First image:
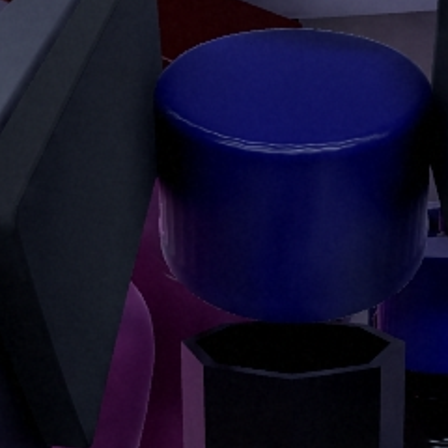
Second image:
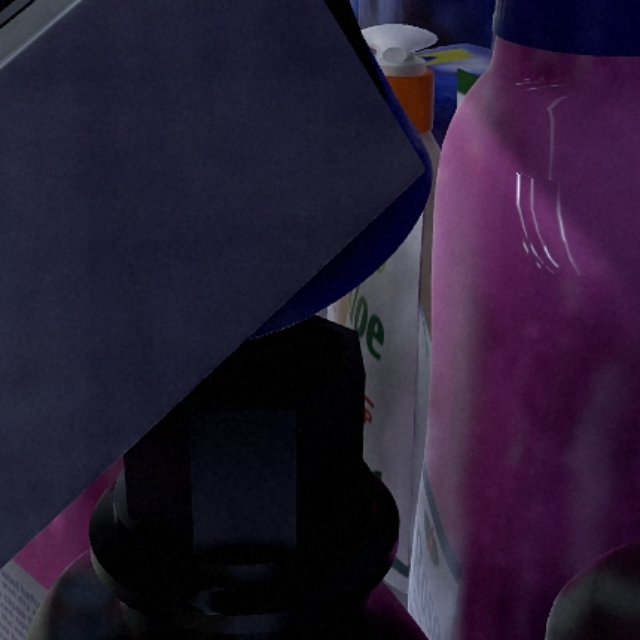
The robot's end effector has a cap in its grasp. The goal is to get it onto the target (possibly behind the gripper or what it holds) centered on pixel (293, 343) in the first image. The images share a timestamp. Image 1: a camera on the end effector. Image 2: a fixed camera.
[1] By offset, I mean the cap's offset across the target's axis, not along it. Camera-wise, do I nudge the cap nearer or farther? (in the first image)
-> nearer
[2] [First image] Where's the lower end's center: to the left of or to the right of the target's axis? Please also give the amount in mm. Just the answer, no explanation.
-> 0.0 mm
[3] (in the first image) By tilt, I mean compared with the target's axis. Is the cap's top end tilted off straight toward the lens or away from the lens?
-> Toward the lens, 31 degrees.
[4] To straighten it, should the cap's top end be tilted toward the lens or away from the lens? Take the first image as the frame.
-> Away from the lens, 31 degrees.
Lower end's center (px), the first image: (293, 233)
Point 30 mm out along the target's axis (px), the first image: (293, 61)
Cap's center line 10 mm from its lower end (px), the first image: (293, 156)
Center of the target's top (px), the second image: (245, 353)
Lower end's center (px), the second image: (284, 228)
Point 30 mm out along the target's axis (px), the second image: (239, 13)
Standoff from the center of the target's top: 11.5 mm
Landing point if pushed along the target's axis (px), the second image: (284, 345)
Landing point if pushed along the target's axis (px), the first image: (293, 334)
